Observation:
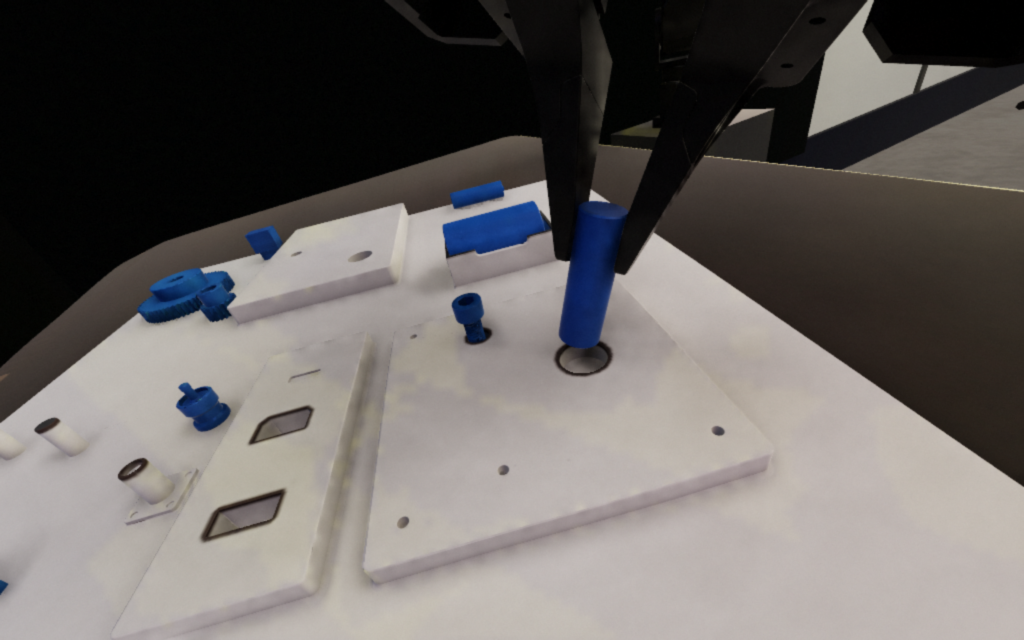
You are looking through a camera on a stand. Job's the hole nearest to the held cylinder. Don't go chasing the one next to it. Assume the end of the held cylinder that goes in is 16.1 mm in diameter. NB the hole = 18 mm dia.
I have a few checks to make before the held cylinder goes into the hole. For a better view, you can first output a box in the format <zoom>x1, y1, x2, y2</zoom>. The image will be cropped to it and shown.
<zoom>380, 130, 670, 420</zoom>
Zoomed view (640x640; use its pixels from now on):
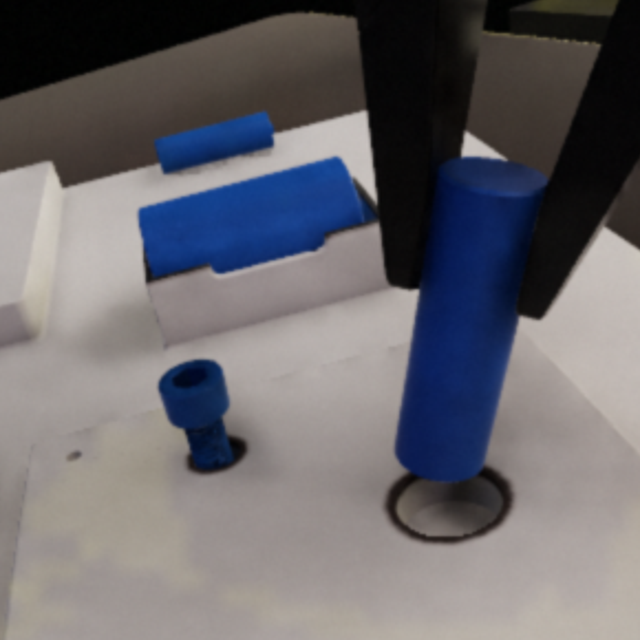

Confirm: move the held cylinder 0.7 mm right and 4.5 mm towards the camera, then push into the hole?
No. Swing the held cylinder's tail end 15° left, pivoting on its leading end. Then make that move, and guide it straight in.
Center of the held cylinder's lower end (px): x=438, y=456
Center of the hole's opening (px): x=448, y=499
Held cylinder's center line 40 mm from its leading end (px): x=481, y=235
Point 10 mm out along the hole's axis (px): x=442, y=453
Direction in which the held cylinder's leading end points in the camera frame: [-0.06, 0.82, 0.57]
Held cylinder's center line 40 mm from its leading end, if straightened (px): x=411, y=239
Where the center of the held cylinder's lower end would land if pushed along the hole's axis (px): x=442, y=483
